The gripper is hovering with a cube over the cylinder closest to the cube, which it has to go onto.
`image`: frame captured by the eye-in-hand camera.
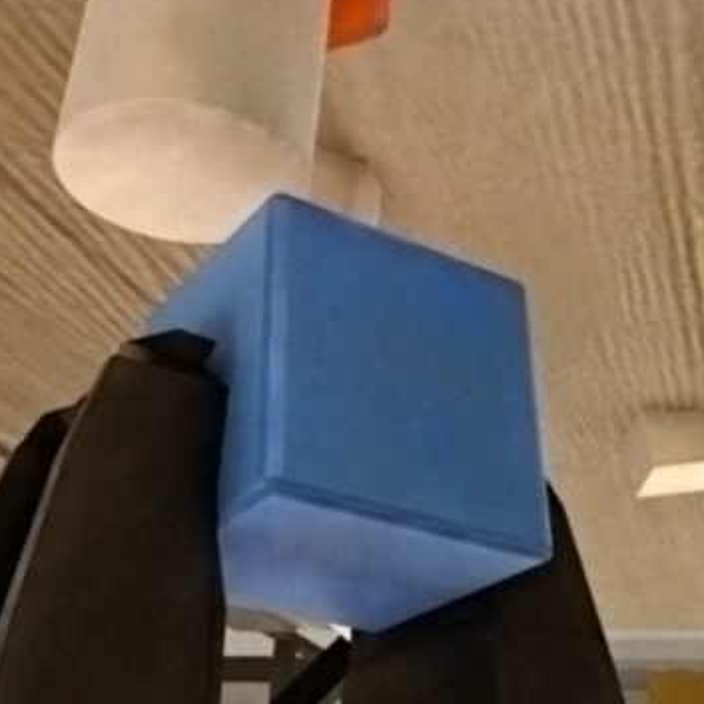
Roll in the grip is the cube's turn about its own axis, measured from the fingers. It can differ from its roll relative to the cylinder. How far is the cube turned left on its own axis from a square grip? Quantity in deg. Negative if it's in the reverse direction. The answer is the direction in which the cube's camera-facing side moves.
+1
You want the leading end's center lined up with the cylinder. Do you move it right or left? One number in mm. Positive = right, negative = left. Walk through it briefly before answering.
Leading end at (330, 300), cylinder at (181, 181)
Gap along the axis ≈ 15.3 mm
Pushed straight on, it lands at (340, 175)
Its miss has a component of 157.6 px right
Scale that way ≈ 9.09 px/mm
Offset = 157.6 / 9.09 = 17.3 mm
So: -17.3
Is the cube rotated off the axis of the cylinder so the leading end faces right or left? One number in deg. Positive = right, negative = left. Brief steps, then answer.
Leading end at (330, 300)
20 mm back along its center line: (330, 482)
If it were straight, that would be at (315, 487)
The difference has a component of 13.0 px right
At about 10.58 px/mm, that's 13.0 / 10.58 = 1.2 mm
Its rear end leans asin(1.2 / 20) = 3° that way, so its leading end points left
So: -3
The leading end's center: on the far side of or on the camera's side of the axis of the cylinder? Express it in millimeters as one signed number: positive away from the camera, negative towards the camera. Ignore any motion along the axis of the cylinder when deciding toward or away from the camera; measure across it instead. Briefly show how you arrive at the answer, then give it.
Leading end at (330, 300), cylinder at (181, 181)
Gap along the axis ≈ 15.3 mm
Pushed straight on, it lands at (340, 175)
Its miss has a component of 25.6 px towards the camera
Scale that way ≈ 4.9 px/mm
Offset = 25.6 / 4.9 = 5.2 mm
So: -5.2
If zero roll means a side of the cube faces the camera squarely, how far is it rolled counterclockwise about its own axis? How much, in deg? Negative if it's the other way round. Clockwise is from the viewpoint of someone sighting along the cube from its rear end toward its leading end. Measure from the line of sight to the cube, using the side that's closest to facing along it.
-33
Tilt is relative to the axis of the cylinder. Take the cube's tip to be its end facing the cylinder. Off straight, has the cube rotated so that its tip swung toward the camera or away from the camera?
Away from the camera
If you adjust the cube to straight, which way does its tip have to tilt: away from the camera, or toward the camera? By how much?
Toward the camera, 5 degrees
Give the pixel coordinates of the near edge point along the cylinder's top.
(181, 104)
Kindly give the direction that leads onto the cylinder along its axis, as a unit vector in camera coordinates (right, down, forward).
[0.08, -0.88, 0.46]
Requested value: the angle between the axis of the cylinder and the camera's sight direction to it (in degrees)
58°
